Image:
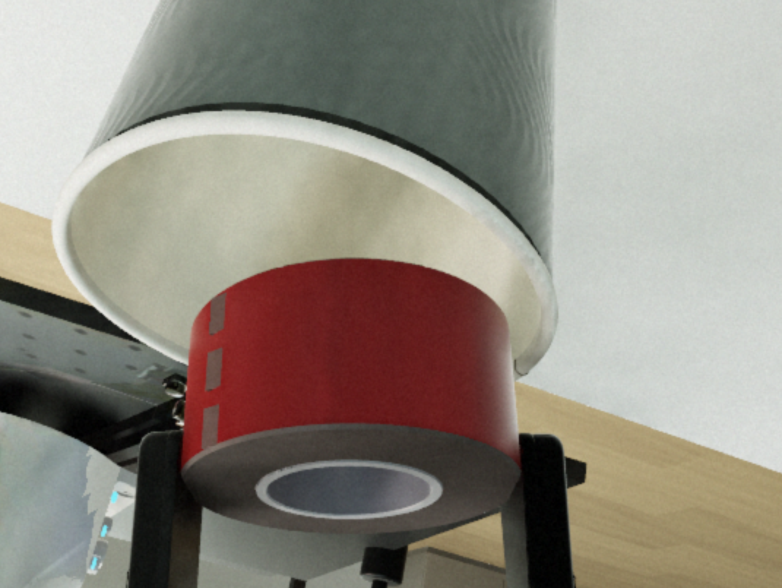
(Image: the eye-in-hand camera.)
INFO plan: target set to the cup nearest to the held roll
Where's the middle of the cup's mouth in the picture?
[299, 304]
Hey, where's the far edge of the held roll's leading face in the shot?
[328, 411]
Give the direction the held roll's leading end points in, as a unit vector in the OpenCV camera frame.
[0.02, -0.94, 0.34]
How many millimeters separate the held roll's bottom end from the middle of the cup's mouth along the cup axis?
8.8 mm
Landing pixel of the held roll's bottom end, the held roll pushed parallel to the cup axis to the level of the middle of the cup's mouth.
[356, 302]
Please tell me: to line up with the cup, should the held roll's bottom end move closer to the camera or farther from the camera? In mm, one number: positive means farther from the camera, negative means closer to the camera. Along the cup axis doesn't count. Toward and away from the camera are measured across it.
+5.0
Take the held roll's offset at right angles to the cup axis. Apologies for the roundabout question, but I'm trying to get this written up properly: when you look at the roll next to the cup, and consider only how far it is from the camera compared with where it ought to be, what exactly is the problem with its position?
It's too close to the camera
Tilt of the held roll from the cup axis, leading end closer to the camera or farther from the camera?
Farther
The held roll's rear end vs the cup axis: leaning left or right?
Right
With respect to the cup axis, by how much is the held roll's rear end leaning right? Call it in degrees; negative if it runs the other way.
+11
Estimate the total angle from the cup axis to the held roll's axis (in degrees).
11
